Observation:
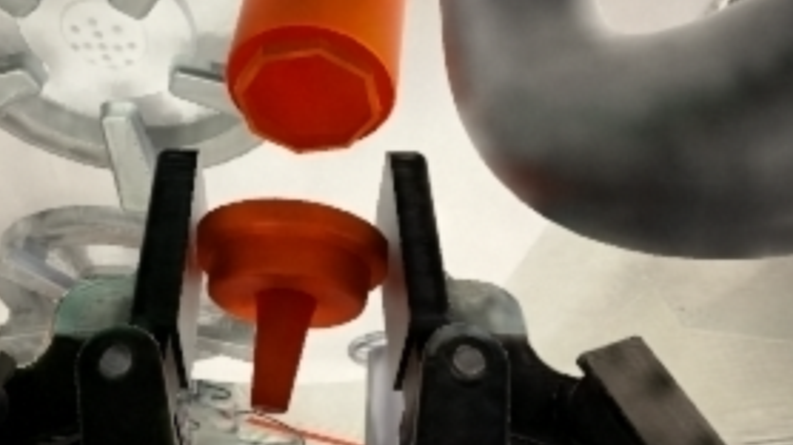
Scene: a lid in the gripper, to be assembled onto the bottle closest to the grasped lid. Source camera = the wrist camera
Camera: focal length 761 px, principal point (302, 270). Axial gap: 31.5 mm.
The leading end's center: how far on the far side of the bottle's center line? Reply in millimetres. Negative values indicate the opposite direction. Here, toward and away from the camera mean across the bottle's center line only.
2.7

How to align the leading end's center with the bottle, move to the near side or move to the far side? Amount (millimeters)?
Near side, 2.7 mm

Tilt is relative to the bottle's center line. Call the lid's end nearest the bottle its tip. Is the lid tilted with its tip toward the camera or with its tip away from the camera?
It's tilted 9° with its tip toward the camera.

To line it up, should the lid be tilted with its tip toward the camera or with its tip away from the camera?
Tilt it 9° with its tip away from the camera.

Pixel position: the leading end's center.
(292, 242)

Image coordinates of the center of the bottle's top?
(306, 106)

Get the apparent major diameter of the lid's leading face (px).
194 px

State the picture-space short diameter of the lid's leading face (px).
86 px

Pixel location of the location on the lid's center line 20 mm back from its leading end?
(284, 347)

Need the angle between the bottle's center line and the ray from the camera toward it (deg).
45 degrees

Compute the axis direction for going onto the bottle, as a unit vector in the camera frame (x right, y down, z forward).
[0.08, -0.84, 0.54]

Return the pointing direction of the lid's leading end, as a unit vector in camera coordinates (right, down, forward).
[0.07, -0.91, 0.40]

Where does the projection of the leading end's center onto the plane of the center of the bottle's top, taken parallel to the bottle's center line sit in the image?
(305, 115)

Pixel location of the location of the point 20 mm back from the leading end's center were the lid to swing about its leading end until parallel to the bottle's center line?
(282, 340)

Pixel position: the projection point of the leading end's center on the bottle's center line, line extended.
(293, 233)
